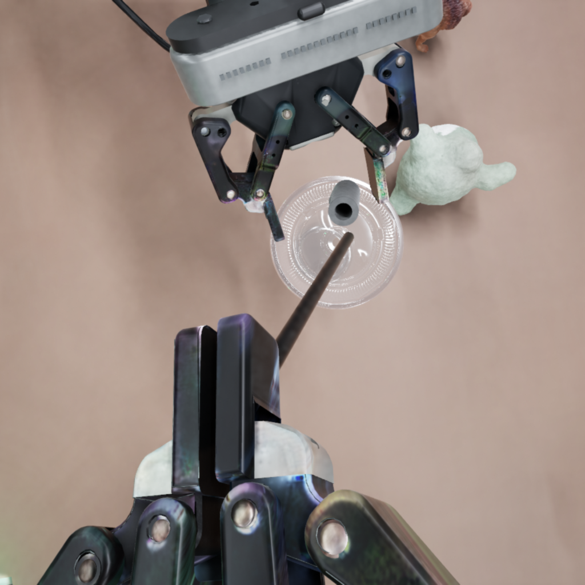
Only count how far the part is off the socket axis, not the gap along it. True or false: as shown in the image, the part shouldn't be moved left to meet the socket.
False

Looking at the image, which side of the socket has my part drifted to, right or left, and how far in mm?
Right, 5 mm

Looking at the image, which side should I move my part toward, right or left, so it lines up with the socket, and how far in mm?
Left, 5 mm

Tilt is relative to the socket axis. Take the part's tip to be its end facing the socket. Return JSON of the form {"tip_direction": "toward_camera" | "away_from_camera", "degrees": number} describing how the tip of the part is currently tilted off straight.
{"tip_direction": "away_from_camera", "degrees": 4}

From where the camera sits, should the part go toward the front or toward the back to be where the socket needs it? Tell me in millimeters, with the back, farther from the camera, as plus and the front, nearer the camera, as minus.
+2 mm

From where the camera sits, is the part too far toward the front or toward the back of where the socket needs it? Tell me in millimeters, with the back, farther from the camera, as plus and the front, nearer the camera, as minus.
-2 mm

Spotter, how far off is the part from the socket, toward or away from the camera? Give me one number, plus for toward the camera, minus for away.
+2 mm

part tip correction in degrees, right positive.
-7

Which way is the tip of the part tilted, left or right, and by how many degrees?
Right, 7 degrees
